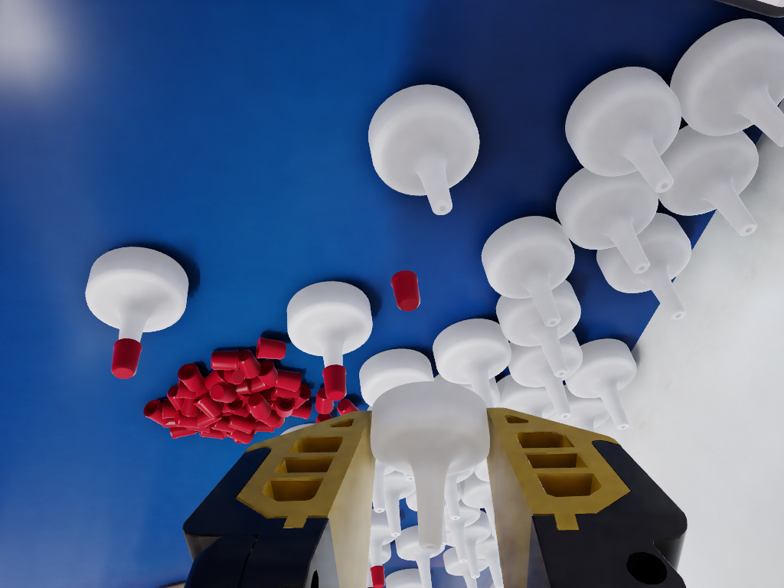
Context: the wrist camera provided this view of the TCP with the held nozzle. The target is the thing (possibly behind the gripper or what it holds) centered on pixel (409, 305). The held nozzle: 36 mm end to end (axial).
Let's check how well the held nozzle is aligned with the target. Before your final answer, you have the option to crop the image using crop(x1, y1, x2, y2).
crop(280, 270, 580, 570)
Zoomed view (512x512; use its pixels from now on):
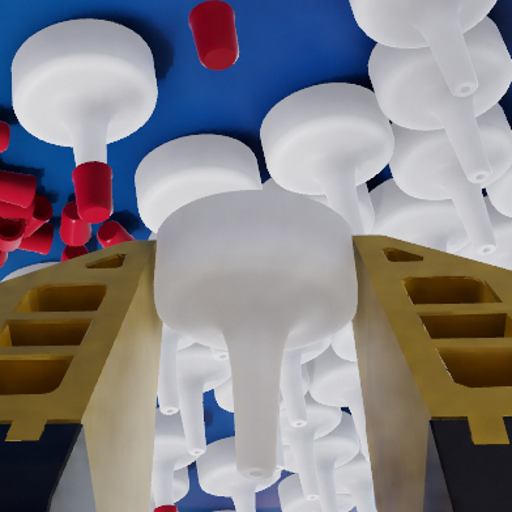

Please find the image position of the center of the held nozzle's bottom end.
(255, 245)

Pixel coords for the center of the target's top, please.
(219, 59)

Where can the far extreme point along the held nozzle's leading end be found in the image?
(264, 293)

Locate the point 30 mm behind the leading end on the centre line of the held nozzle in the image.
(256, 430)

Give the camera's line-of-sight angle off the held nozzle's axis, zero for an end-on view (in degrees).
59°

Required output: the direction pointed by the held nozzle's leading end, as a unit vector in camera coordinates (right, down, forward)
[0.03, -0.75, 0.66]

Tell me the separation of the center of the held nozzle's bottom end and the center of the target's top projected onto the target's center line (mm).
32.9 mm

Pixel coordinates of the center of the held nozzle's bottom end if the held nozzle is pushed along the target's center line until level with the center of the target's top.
(223, 88)

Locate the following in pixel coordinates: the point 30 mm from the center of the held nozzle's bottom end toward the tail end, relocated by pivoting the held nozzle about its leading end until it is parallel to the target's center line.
(291, 427)

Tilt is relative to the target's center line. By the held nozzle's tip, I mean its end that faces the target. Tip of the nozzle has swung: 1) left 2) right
2

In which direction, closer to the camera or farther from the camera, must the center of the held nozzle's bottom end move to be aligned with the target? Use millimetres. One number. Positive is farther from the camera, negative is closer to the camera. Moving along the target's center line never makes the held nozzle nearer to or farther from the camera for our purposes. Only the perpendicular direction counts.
-8.1

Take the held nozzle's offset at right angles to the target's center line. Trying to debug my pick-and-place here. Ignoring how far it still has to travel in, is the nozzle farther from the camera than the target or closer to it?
Farther
